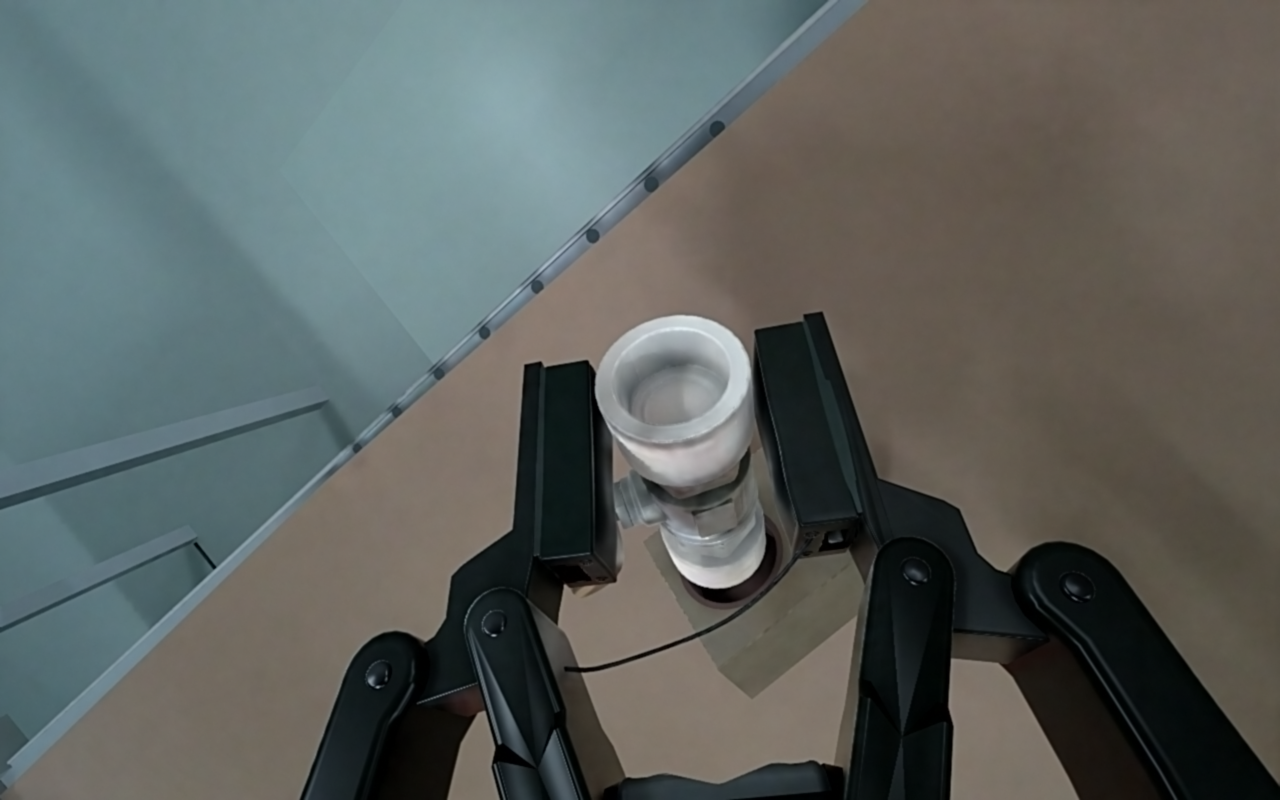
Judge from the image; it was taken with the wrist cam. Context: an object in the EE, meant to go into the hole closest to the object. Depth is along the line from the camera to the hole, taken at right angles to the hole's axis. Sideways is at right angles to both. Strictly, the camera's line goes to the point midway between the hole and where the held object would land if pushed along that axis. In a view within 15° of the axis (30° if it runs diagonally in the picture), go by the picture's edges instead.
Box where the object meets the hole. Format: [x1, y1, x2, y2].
[320, 220, 800, 700]
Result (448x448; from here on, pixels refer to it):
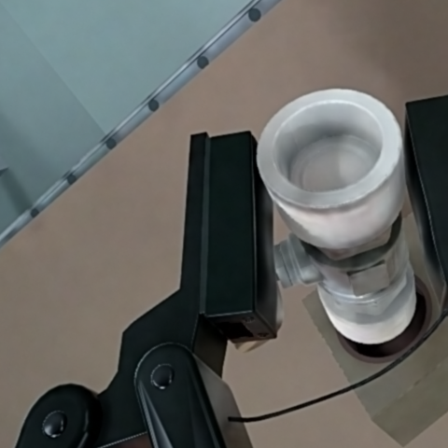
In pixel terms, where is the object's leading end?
(370, 299)
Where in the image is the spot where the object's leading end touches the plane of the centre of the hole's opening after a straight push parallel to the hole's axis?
(382, 314)
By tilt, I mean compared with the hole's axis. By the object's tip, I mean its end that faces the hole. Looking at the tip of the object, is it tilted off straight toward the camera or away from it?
Away
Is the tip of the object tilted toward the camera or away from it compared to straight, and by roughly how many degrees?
Away from the camera, 17°
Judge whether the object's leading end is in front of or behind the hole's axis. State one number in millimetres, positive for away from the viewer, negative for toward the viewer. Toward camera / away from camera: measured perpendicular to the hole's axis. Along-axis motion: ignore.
-0.7
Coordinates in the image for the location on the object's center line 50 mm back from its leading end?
(353, 240)
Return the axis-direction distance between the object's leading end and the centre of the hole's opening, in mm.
12.4 mm
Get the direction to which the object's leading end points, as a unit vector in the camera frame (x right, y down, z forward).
[0.20, 0.55, 0.81]
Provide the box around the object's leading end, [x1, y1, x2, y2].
[326, 258, 415, 343]
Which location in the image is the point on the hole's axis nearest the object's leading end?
(369, 297)
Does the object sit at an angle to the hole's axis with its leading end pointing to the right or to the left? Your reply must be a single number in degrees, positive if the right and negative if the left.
-9
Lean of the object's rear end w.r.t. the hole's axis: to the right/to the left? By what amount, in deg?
Right, 9 degrees
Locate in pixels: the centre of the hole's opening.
(381, 312)
